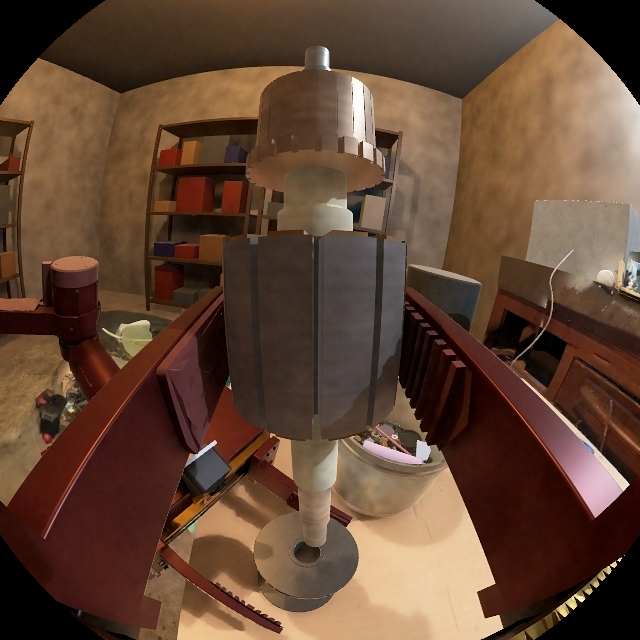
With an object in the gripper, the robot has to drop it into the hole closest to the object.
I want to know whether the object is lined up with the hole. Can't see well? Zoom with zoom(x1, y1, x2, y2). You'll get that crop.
zoom(280, 500, 380, 600)
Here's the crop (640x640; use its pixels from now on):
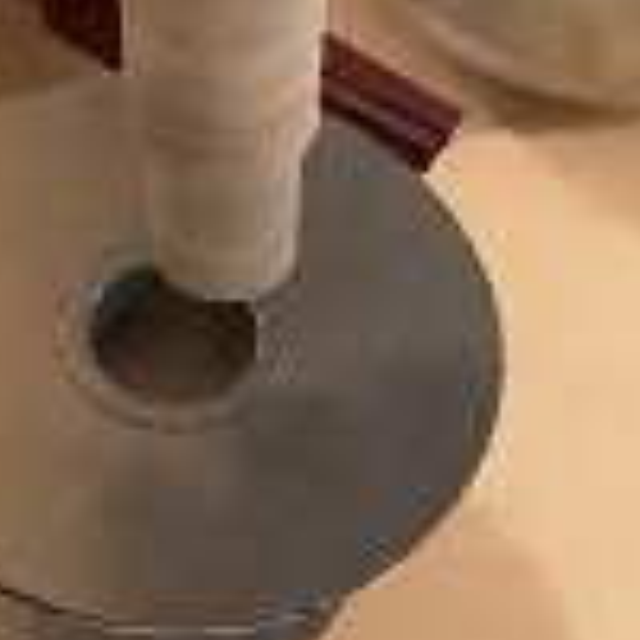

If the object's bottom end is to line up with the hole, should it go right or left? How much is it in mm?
1.7 mm left
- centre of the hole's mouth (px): x=173, y=332
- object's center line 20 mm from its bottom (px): x=223, y=104
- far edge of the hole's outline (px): x=196, y=266
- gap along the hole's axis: 24.0 mm
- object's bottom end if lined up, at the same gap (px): x=207, y=227
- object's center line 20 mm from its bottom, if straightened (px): x=264, y=137
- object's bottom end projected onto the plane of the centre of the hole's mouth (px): x=187, y=354
